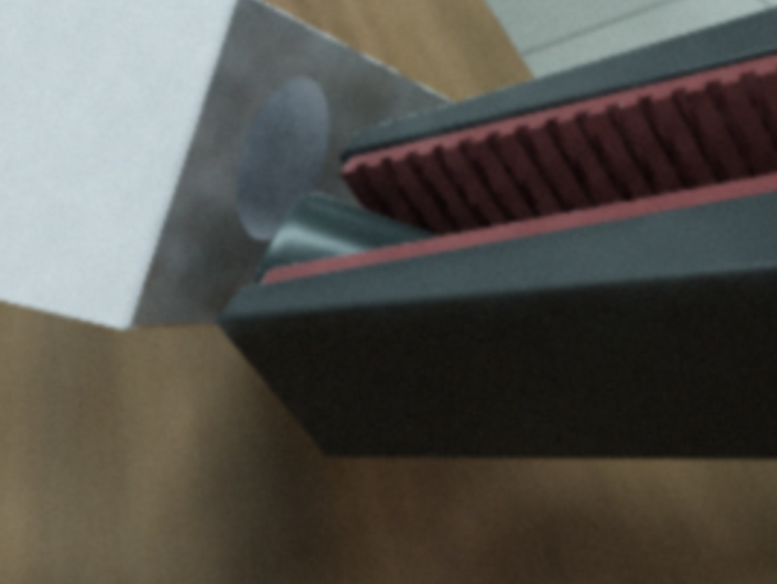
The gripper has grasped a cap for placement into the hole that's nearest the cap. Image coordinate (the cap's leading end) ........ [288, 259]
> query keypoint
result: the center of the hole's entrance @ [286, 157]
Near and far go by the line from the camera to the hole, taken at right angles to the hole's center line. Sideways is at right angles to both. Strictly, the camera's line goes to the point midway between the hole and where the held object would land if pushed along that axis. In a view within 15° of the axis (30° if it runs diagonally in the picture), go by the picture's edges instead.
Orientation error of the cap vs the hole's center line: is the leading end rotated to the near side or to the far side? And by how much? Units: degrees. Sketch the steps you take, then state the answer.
Leading end at [288, 259]
10 mm back along its center line: [363, 284]
If it were straight, that would be at [362, 275]
The difference has a component of 4.3 px to the far side
At about 3.46 px/mm, that's 4.3 / 3.46 = 1.2 mm
Its rear end leans asin(1.2 / 10) = 7° that way, so its leading end points to the near side
Answer: 7° to the near side
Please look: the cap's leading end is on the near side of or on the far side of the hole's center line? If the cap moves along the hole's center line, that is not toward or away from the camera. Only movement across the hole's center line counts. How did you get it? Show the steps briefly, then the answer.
Leading end at [288, 259], hole at [286, 157]
Gap along the axis ≈ 6.3 mm
Pushed straight in, it lands at [243, 249]
Its miss has a component of 13.9 px to the near side
Scale that way ≈ 4.03 px/mm
Offset = 13.9 / 4.03 = 3.4 mm
Answer: near side
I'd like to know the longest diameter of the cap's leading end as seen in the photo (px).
150
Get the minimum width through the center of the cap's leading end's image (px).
48
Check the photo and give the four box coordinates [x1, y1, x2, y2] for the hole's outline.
[236, 77, 328, 239]
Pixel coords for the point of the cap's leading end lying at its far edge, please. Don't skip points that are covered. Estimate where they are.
[313, 260]
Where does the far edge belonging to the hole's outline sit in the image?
[322, 167]
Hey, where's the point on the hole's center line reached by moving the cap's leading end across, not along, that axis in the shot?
[329, 165]
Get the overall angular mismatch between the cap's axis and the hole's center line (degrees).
9
